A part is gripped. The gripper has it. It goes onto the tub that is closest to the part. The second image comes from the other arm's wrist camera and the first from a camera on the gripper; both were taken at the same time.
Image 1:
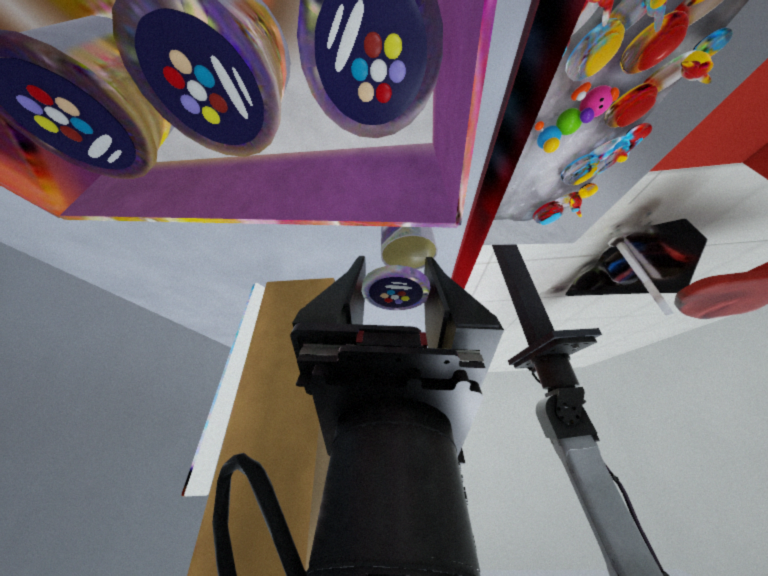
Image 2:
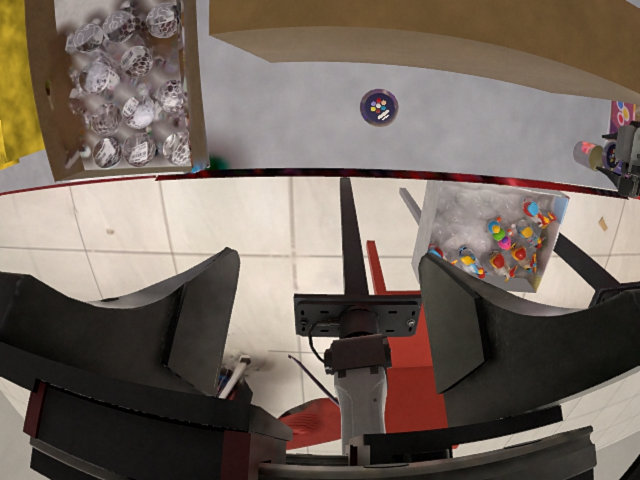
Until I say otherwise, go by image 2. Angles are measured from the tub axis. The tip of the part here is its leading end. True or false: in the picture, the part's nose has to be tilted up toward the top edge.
True
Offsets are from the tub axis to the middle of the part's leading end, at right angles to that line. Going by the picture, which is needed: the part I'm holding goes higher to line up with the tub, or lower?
lower
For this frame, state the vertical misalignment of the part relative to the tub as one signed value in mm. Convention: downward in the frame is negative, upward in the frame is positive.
+12 mm
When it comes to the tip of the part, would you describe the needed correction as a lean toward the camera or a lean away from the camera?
Away
